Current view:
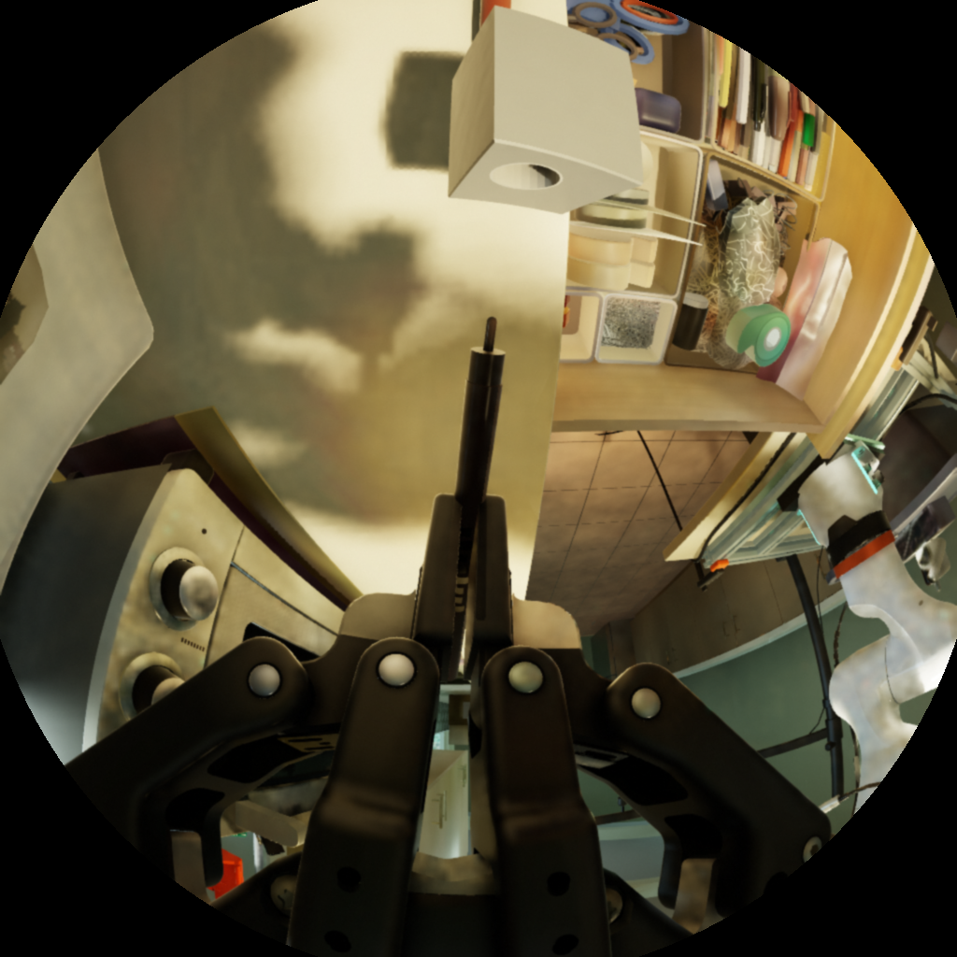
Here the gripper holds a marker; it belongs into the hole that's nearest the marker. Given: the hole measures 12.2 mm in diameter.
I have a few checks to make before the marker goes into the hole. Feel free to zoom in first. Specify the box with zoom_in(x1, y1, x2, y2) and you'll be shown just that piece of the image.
zoom_in(310, 110, 710, 510)
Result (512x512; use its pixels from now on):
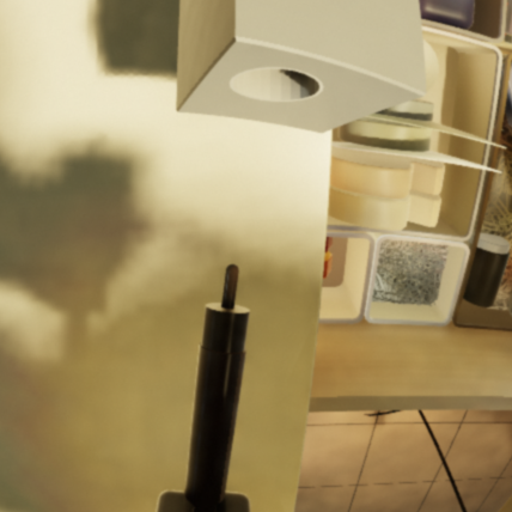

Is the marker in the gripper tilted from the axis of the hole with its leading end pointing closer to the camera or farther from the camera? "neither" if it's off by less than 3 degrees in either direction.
closer

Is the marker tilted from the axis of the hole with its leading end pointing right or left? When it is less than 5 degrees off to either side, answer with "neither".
right

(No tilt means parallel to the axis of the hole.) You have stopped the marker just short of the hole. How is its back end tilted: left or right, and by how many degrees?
Left, 6°

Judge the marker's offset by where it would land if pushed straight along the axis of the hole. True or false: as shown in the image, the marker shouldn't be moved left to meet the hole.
True

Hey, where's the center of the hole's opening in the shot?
(276, 85)

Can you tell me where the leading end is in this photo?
(233, 263)

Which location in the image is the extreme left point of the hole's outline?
(232, 84)

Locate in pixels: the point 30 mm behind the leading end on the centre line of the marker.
(209, 450)

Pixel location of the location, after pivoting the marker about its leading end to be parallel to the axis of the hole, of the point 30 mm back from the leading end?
(228, 460)

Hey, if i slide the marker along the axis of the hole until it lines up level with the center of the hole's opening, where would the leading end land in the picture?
(236, 83)
